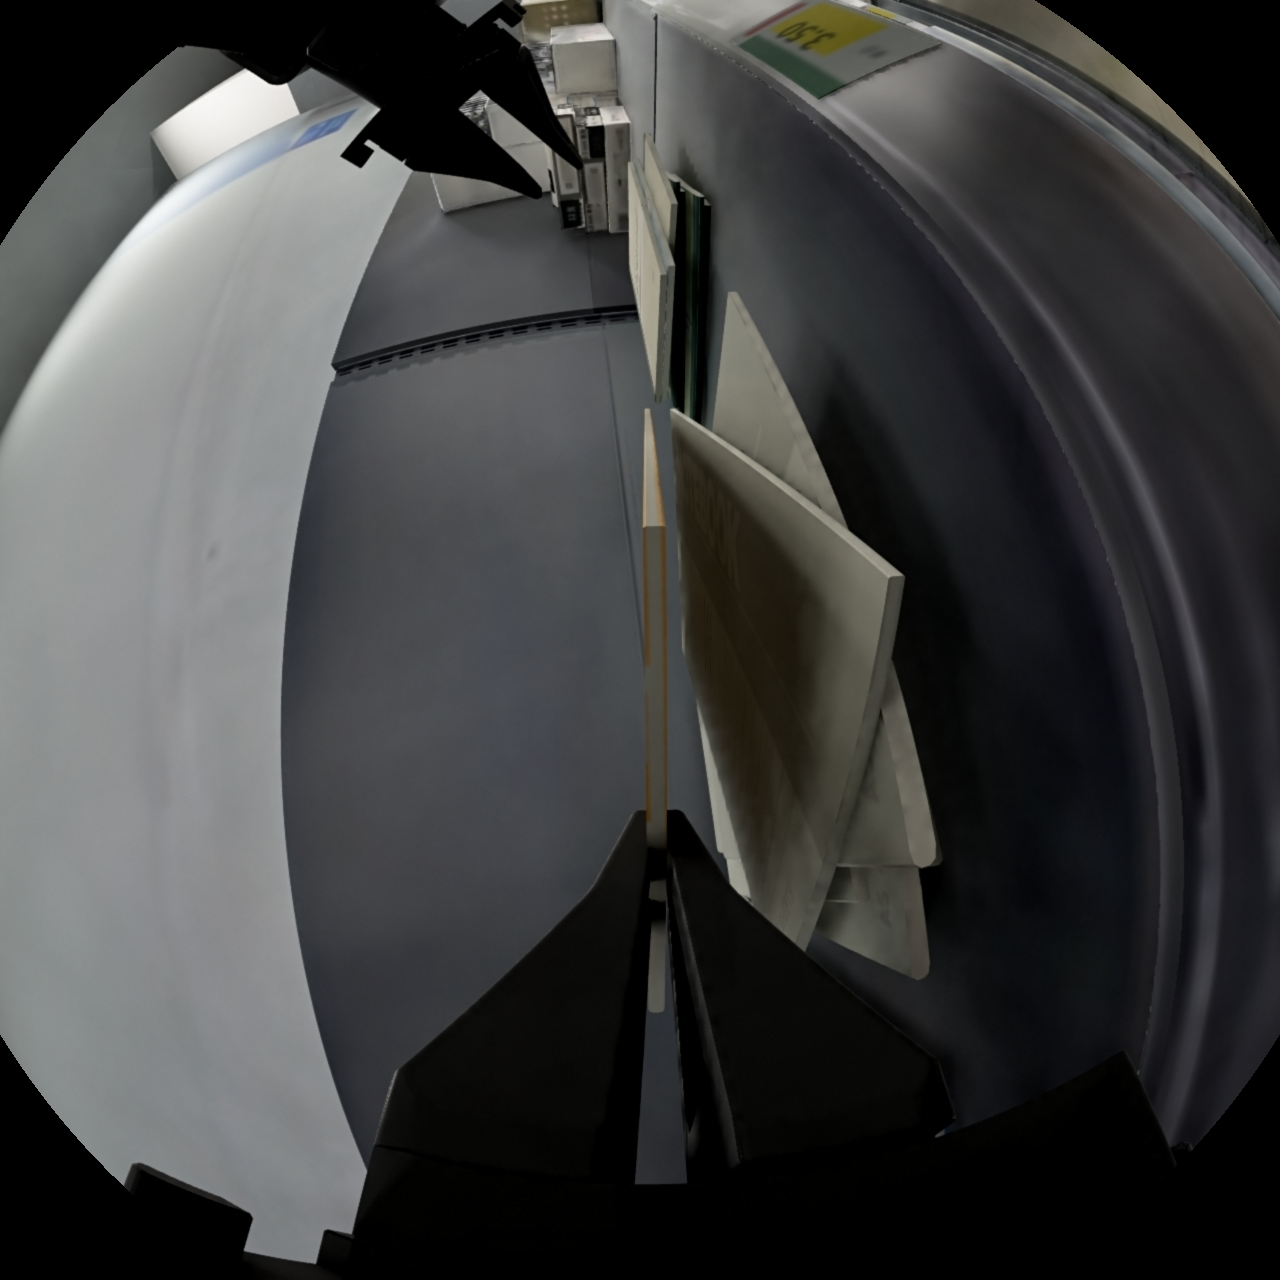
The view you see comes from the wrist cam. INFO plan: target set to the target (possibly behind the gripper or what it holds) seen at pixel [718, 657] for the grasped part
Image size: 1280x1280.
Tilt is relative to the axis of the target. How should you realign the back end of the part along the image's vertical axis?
Tilt it down
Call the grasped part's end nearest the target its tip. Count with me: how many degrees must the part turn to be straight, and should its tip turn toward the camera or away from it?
3 degrees, away from the camera.
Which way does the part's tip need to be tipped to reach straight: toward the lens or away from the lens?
Away from the lens, by 3°.
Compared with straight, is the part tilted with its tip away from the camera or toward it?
It's tilted with its tip toward the camera.
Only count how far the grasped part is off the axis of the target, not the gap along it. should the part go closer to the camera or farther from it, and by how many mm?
farther from the camera, 6.7 mm
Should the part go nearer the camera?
No
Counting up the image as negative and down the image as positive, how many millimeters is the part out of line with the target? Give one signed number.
-9.5 mm
